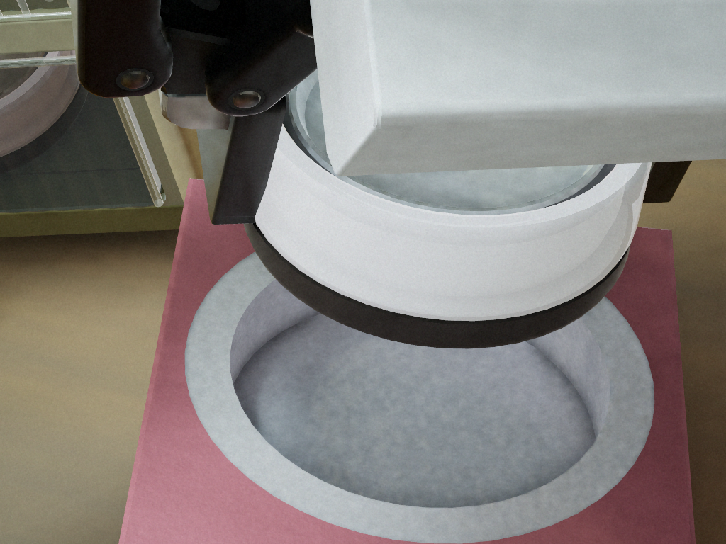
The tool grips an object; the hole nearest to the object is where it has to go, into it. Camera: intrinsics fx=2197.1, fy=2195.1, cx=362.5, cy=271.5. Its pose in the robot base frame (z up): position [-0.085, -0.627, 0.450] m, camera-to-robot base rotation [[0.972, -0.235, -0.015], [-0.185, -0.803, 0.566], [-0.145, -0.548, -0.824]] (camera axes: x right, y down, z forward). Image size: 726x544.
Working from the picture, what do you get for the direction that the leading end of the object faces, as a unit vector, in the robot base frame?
[-0.28, -0.22, -0.93]
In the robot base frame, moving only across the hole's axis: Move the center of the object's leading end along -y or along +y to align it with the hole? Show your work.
Move right ≈ 1.4 mm, along [0.93, -0.32, -0.20]
Move to the far side ≈ -3.5 mm, along [0.25, 0.92, -0.29]
y: 1.4 × -0.32 + -3.5 × 0.92 = -3.7 mm
=> -y
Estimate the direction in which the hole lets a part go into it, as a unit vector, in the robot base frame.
[-0.28, -0.22, -0.94]
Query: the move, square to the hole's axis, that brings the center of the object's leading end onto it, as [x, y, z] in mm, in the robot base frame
[0.4, -3.7, 0.7]
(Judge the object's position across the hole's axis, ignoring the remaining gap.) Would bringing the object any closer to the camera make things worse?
No
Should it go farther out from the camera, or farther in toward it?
Farther in toward the camera, 3.5 mm.
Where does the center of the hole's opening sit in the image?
(420, 367)
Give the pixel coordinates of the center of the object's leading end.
(434, 219)
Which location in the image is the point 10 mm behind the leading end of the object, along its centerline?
(441, 176)
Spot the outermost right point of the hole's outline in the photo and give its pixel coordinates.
(610, 395)
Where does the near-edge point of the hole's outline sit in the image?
(400, 504)
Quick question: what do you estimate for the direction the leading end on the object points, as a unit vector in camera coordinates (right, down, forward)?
[-0.10, 0.76, 0.65]
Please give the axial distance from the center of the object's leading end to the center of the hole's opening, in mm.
33.3 mm
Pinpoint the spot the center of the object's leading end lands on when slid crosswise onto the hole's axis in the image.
(440, 233)
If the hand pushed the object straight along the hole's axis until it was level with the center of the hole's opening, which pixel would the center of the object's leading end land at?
(415, 353)
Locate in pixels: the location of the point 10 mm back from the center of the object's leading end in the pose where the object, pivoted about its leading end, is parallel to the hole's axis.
(440, 176)
